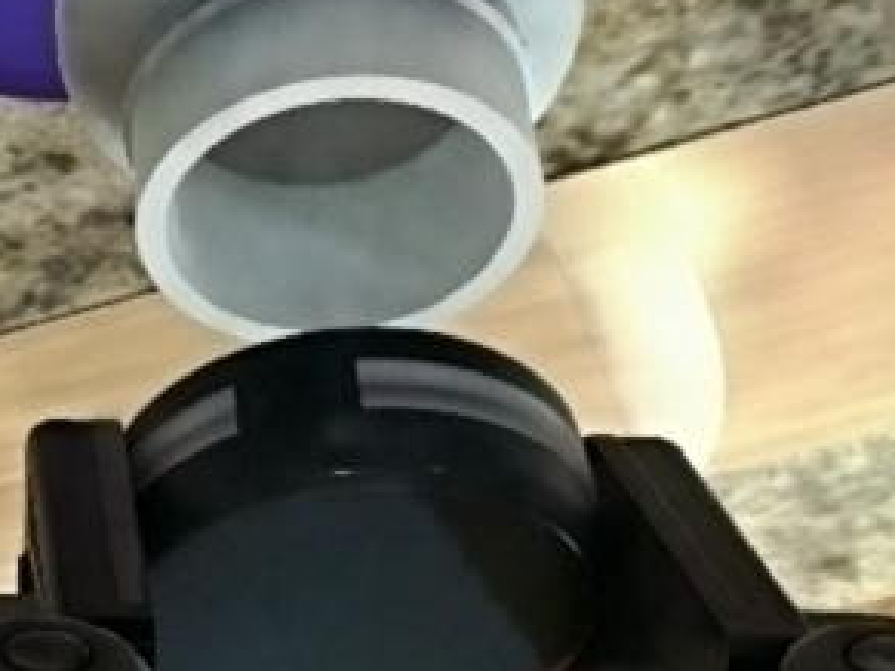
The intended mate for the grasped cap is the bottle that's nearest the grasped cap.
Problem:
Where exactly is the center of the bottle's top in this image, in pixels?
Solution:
(338, 222)
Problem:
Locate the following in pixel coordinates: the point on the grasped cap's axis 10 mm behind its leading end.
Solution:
(352, 582)
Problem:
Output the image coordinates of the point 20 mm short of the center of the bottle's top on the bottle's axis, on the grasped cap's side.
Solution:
(357, 400)
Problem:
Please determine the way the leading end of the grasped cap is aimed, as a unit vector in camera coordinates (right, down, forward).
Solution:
[0.01, -0.78, 0.63]
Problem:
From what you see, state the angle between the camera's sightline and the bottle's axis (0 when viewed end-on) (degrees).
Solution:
48
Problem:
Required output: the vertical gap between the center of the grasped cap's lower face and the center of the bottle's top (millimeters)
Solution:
28.4
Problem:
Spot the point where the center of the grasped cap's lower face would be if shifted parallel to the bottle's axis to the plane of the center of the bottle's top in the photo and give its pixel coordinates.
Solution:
(313, 222)
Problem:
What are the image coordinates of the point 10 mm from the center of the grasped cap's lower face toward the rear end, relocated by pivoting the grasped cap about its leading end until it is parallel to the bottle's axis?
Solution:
(349, 585)
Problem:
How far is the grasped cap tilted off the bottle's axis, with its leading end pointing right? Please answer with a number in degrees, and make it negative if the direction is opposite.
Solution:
-1
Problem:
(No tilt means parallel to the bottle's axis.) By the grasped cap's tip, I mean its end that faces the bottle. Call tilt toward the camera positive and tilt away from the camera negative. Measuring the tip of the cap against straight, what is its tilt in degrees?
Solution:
-2°
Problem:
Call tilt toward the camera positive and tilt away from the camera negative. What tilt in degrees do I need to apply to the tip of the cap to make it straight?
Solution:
+2°
